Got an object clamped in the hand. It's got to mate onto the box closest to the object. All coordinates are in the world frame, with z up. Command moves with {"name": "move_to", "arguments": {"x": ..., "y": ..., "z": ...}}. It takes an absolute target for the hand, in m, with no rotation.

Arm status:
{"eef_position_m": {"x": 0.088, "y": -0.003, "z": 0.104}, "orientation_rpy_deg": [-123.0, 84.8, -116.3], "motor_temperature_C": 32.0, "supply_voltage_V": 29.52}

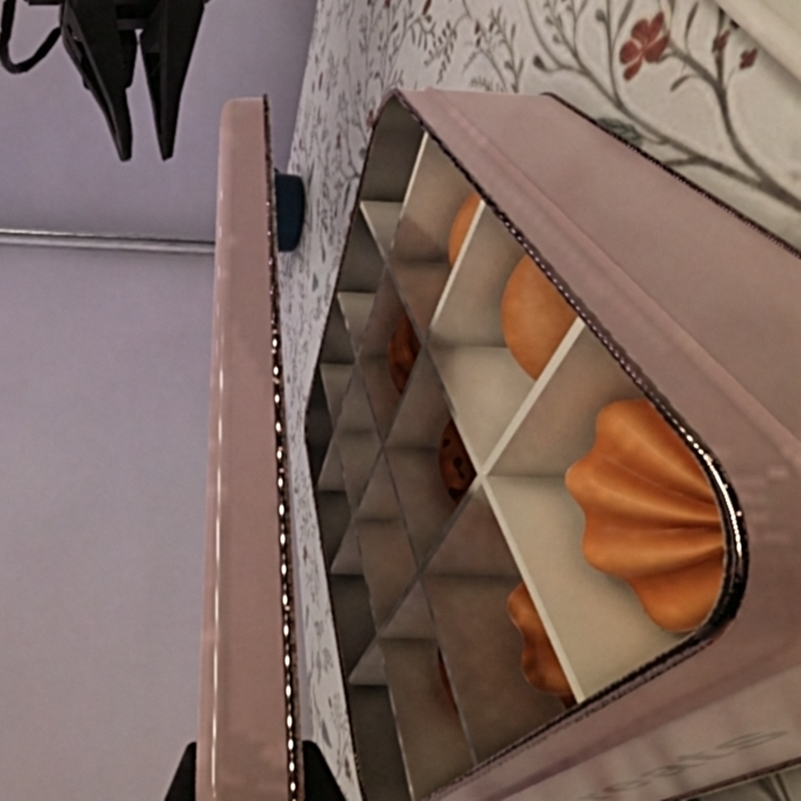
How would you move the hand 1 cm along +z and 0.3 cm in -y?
{"name": "move_to", "arguments": {"x": 0.088, "y": -0.006, "z": 0.114}}
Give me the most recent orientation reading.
[-123.0, 84.8, -116.3]
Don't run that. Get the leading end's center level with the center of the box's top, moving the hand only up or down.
{"name": "move_to", "arguments": {"x": 0.088, "y": -0.003, "z": 0.069}}
